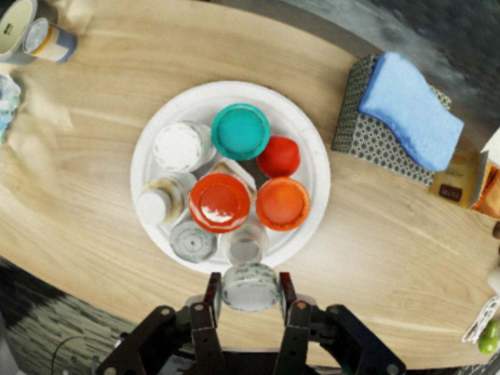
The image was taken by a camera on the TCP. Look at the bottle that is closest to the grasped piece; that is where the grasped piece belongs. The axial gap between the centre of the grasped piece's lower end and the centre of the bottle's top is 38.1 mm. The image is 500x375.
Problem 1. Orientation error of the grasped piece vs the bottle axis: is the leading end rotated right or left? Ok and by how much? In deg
0°

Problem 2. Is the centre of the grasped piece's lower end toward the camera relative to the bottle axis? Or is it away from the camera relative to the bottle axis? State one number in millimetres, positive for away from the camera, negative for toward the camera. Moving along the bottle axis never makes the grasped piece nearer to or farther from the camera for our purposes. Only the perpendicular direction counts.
-0.3

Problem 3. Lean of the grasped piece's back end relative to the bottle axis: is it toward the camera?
no

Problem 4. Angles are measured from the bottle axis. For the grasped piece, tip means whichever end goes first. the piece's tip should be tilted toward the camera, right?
no
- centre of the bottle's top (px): [244, 255]
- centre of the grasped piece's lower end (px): [250, 278]
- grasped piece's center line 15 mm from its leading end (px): [250, 295]
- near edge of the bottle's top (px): [244, 237]
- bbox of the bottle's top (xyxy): [225, 237, 262, 271]
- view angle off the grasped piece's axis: 51°
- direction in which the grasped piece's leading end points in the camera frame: [-0.04, -0.65, 0.76]
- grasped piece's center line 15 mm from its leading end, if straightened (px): [250, 290]
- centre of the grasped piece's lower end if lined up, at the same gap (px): [244, 278]
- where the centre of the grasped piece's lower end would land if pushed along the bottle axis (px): [249, 254]
